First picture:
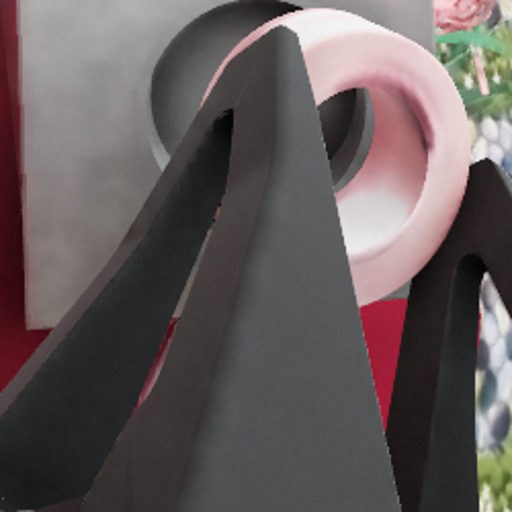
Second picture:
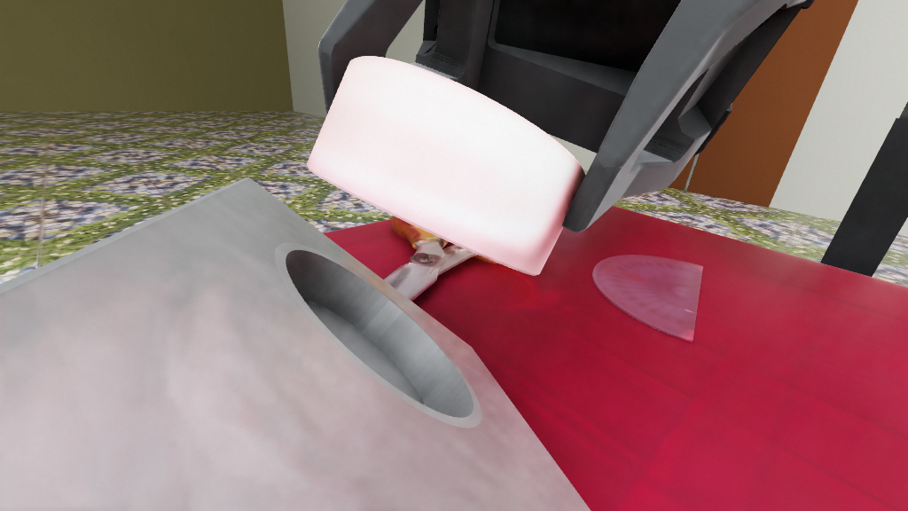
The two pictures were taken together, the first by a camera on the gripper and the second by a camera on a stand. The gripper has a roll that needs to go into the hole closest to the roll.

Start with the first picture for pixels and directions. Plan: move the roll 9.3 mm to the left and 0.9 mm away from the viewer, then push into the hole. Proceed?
No. Swing the roll's tail end 17° to the left and 4° toward the viewer, pivoting on its leading end. Then make that move, and guide it straight in.
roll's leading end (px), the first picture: (310, 130)
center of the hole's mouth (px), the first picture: (256, 109)
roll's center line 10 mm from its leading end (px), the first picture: (334, 151)
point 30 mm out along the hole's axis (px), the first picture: (265, 169)
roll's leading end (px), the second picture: (426, 221)
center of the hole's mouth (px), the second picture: (386, 326)
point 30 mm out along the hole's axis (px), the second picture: (486, 213)
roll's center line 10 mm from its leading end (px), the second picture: (450, 171)
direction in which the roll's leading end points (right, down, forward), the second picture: [-0.43, 0.90, 0.10]
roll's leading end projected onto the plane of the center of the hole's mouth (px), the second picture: (351, 307)
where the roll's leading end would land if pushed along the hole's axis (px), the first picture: (299, 94)
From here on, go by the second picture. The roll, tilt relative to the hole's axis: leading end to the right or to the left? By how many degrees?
16° right
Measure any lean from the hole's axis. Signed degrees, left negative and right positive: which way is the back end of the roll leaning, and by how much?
-16°
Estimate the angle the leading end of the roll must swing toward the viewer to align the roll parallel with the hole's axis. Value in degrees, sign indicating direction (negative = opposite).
5
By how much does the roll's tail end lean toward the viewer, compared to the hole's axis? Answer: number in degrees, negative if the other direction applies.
5
